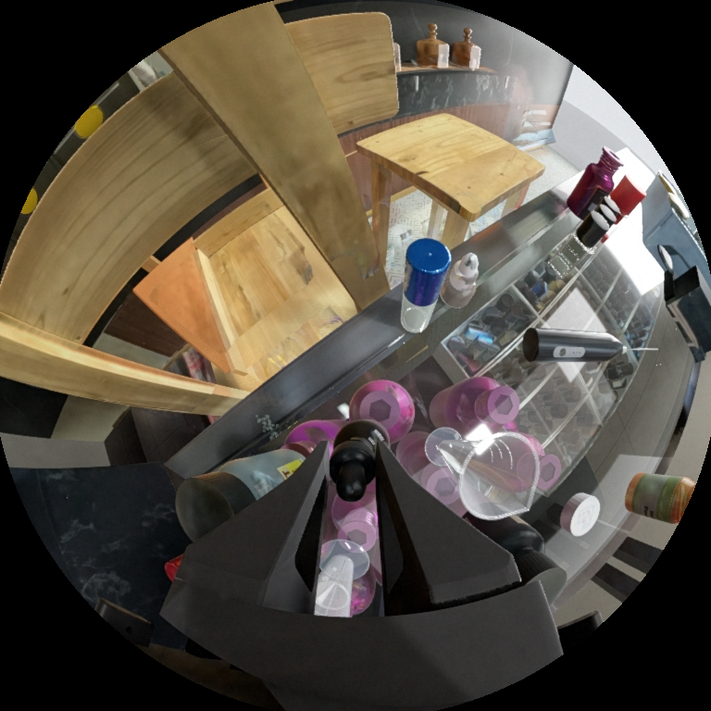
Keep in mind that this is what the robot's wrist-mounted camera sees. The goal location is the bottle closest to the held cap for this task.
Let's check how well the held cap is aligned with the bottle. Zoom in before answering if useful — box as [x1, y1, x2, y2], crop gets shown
[300, 420, 400, 520]
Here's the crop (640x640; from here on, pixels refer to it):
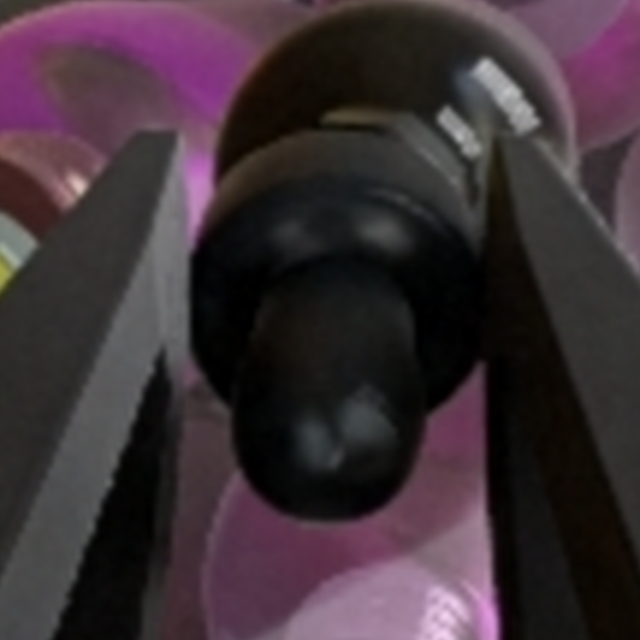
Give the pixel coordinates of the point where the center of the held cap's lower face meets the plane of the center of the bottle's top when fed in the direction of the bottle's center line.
[349, 244]
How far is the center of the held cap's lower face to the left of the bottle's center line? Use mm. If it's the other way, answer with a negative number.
+0.5
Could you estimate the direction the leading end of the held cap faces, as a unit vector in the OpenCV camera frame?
[0.01, 0.04, 1.00]
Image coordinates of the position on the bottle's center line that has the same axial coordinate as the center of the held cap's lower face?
[344, 230]
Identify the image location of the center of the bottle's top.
[355, 218]
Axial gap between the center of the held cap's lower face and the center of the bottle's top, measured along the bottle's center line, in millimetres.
Hard to tell from nearly end-on: probably 0 to 13 mm. A look from the side would help.
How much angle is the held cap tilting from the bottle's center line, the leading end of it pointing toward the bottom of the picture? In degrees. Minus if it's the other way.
-11
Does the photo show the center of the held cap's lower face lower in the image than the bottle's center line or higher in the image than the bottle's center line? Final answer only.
Lower
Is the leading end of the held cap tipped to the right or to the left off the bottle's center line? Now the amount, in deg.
7 degrees left
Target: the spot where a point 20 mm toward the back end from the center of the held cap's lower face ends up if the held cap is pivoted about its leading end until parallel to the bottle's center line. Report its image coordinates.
[293, 310]
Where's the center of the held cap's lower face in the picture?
[338, 258]
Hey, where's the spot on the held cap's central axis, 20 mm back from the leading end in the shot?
[331, 367]
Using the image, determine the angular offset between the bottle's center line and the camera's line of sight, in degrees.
12
